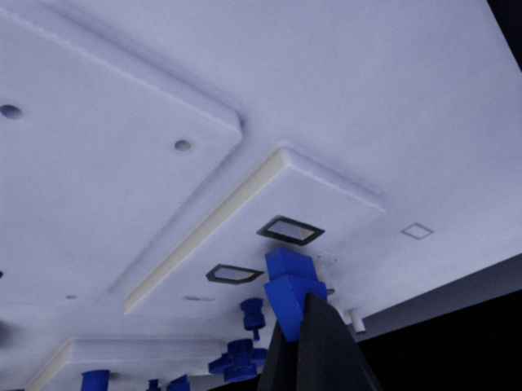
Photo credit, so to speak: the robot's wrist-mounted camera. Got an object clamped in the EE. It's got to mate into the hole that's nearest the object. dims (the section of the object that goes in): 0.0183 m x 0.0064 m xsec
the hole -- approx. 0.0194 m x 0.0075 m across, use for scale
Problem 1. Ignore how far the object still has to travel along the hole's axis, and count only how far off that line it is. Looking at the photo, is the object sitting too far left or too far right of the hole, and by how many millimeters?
Too far left, 3.1 mm
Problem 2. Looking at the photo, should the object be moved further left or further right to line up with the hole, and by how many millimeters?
Further right, 3.1 mm
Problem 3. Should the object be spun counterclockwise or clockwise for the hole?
Counterclockwise
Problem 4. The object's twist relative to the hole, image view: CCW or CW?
CW
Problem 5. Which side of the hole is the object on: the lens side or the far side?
the far side
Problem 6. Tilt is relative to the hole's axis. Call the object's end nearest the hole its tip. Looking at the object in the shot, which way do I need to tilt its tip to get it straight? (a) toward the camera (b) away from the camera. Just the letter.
b
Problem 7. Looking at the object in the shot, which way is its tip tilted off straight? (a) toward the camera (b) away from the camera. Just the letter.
a
